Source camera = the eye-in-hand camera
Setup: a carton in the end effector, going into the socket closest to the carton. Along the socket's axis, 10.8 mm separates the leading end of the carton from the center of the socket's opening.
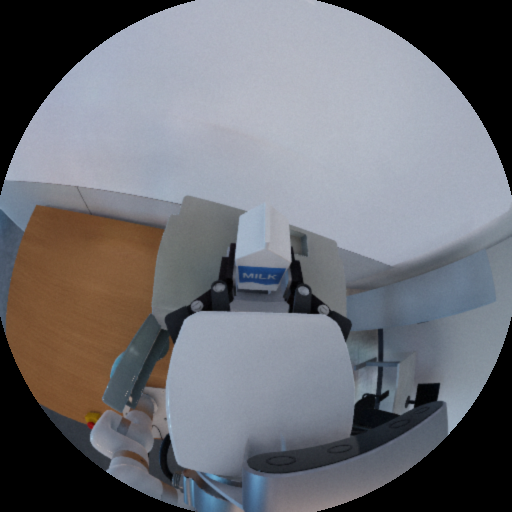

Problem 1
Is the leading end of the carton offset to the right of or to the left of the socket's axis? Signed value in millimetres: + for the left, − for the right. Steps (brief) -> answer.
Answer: Leading end at (258, 272), socket at (252, 275)
Gap along the axis ≈ 10.8 mm
Pushed straight in, it lands at (257, 276)
Its miss has a component of 5.0 px to the right
Scale that way ≈ 0.84 px/mm
Offset = 5.0 / 0.84 = 6.0 mm
=> -6.0
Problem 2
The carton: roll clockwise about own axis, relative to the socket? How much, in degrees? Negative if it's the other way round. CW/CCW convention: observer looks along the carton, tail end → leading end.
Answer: -1
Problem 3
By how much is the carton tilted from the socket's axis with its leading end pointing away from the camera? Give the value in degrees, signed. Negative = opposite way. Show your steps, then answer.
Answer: If it were straight, the carton would be seen about 27° from end-on
It's seen about 23° from end-on
Its tail end leans 27 - 23 = 4° nearer to the camera, so its leading end points further from the camera
=> 4
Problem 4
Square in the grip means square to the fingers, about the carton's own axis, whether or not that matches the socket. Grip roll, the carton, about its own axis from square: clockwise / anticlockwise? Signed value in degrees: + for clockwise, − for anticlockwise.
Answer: 1
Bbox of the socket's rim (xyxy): [232, 258, 271, 294]
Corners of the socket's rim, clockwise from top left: (235, 258), (271, 261), (270, 294), (232, 291)
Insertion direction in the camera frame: [-0.05, 0.53, 0.85]
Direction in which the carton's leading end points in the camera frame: [-0.05, 0.46, 0.88]
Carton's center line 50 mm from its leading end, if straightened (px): (261, 247)
